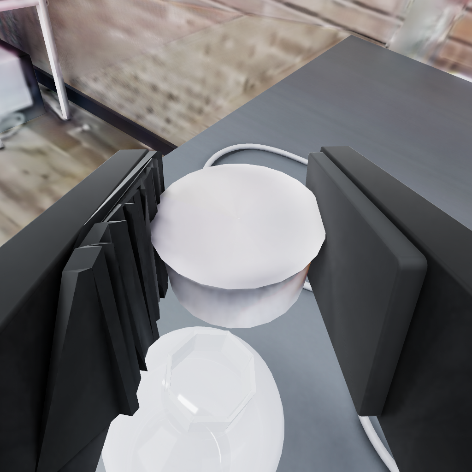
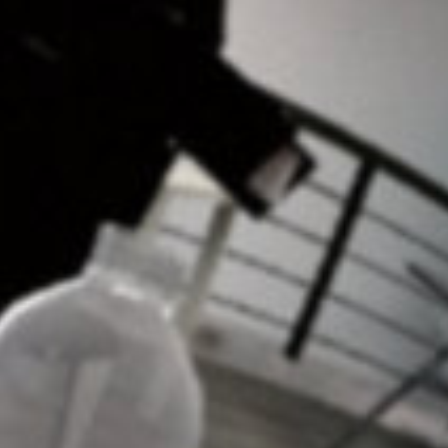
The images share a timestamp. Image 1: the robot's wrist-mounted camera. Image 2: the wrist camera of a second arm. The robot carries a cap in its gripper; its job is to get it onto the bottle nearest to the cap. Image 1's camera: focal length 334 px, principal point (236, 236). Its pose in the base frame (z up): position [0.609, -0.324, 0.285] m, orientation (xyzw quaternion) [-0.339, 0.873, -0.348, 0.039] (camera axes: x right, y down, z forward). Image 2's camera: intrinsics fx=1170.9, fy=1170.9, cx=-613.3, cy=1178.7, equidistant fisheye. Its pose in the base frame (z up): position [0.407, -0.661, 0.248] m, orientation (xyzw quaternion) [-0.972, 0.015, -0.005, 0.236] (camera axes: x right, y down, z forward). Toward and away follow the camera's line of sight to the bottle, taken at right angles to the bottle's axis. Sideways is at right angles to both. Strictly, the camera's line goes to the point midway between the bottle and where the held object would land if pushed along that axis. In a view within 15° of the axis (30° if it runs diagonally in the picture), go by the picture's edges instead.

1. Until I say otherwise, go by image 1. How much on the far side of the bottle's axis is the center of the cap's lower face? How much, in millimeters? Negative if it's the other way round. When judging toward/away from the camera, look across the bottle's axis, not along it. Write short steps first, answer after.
Image 1: lower end at (237, 266), bottle at (211, 372)
Image 2: lower end at (222, 173), bottle at (146, 242)
Let g be the gap along the axis, d the offset away from image 1's camera, and s the offset to the right in image 1
s ≈ -1.8 mm
In image 1 it looks 23.4 mm out along the axis: 0.32 g + 0.95 d + 0.03 s = 23.4
In image 2 it looks 29.8 mm out along the axis: 0.99 g - 0.08 d - 0.13 s = 29.8
Solving: g = 31.0 mm, d = 14.2 mm
Answer: 14.2
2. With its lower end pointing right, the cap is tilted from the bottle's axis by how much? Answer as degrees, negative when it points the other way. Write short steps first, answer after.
Lower end at (237, 266)
10 mm back along its center line: (237, 237)
If it were straight, that would be at (245, 239)
The difference has a component of 8.1 px left
At about 4.73 px/mm, that's 8.1 / 4.73 = 1.7 mm
Its top leans asin(1.7 / 10) = 10° that way, so its lower end points right
Answer: 10
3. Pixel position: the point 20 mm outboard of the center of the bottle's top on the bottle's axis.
(220, 343)
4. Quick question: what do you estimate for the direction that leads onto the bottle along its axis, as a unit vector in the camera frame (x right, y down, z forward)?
[-0.17, 0.63, 0.75]
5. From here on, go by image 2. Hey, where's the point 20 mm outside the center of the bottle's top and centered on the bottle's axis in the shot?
(166, 183)
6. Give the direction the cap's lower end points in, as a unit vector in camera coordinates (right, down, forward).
[-0.15, 0.52, 0.84]
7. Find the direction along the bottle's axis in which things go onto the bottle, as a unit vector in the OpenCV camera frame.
[0.00, 0.46, 0.89]
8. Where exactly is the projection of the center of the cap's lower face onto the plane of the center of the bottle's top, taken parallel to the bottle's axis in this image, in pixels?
(189, 266)
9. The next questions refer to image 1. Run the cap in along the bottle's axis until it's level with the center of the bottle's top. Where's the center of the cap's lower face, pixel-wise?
(219, 324)
